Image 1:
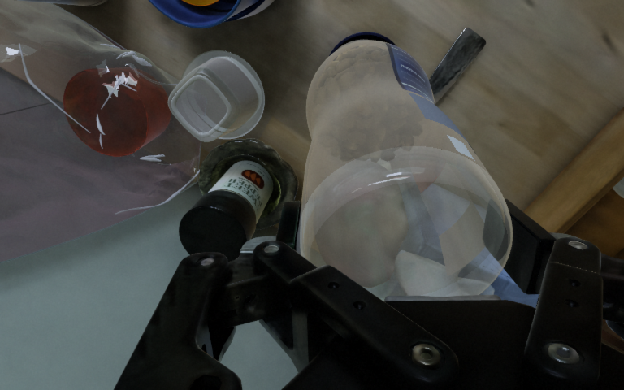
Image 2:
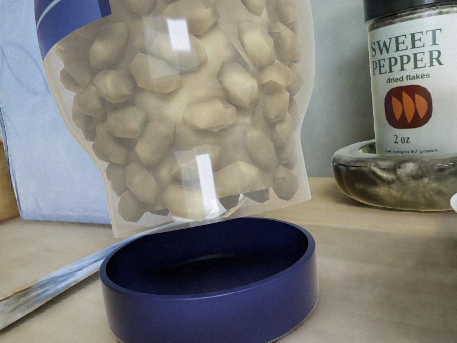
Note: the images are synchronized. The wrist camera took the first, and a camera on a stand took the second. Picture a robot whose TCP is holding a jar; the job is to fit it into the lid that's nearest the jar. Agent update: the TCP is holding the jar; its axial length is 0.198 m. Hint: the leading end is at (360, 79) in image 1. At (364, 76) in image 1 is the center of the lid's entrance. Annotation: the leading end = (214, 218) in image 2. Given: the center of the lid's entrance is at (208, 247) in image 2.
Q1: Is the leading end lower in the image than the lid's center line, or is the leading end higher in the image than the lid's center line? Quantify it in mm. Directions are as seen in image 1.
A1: lower, 1.7 mm

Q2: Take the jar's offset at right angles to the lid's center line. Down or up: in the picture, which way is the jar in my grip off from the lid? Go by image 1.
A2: down

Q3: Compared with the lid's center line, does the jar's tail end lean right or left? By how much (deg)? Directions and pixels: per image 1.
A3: right, 5°

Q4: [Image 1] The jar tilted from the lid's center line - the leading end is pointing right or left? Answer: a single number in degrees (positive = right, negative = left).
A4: -5

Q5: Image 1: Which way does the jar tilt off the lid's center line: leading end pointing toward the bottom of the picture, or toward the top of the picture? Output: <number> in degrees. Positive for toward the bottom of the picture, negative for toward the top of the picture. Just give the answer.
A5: -13

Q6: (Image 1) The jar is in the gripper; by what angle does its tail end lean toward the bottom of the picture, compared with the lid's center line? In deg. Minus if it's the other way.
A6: 13
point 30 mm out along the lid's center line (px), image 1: (364, 80)
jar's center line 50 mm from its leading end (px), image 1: (366, 105)
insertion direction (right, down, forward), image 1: [0.12, -0.40, 0.91]
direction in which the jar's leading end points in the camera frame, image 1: [0.02, -0.61, 0.79]
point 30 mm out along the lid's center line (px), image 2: (195, 153)
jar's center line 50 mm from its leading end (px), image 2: (184, 63)
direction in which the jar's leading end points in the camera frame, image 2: [0.19, 0.98, -0.07]
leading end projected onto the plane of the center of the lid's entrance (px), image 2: (217, 245)
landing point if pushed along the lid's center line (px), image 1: (360, 78)

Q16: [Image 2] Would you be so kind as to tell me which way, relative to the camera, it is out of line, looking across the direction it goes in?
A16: Away from the camera

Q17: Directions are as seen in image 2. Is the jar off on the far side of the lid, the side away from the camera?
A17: Yes
